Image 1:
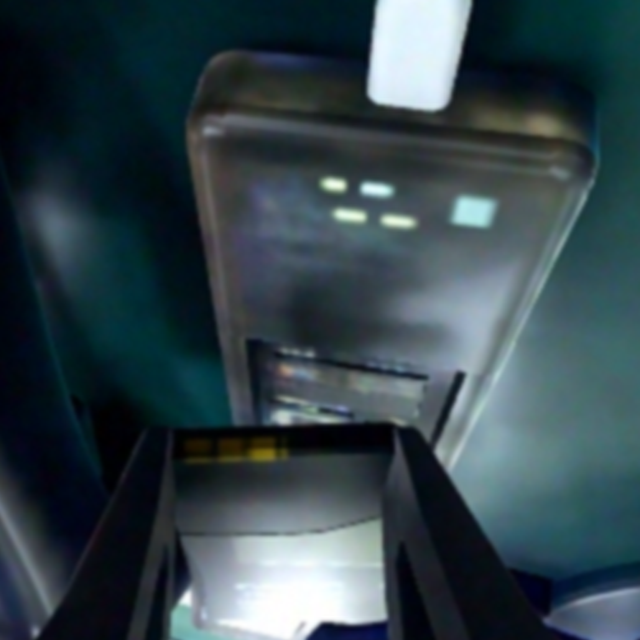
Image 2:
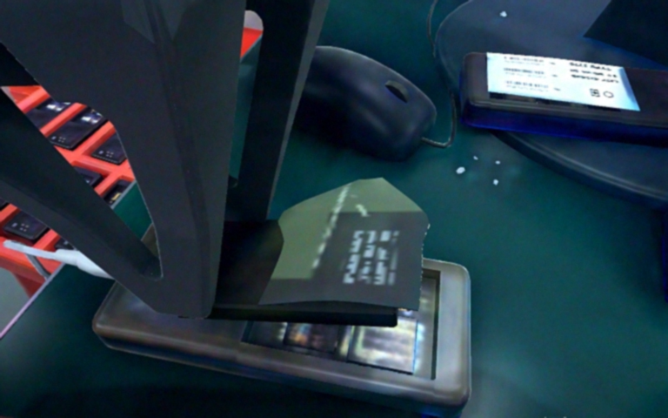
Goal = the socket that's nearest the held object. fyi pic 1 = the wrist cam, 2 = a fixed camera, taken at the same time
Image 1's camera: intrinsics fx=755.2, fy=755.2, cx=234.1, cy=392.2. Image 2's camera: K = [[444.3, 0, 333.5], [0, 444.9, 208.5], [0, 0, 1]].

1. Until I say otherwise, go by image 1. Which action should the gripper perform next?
Tilt the held object's back end 11° left and 12° away from the camera, pivoting on its leading end. Move the held object 8 mm right and 12 mm away from the camera. Then slide it straight in.
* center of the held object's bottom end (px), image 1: (282, 515)
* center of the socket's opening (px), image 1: (343, 425)
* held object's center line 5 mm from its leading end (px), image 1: (283, 541)
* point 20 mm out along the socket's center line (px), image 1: (326, 522)
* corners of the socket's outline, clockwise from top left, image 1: (243, 336), (469, 371), (418, 491), (257, 463)
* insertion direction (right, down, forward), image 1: [0.22, -0.87, 0.43]
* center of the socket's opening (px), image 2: (346, 304)
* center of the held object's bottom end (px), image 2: (298, 273)
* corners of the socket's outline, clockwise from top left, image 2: (275, 242), (441, 270), (436, 381), (239, 342)
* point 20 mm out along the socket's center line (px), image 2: (349, 267)
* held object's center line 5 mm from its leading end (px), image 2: (294, 258)
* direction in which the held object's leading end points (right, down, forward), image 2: [0.14, 0.82, 0.56]
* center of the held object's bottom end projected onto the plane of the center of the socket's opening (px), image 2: (302, 318)
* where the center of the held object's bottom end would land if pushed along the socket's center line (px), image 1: (307, 391)
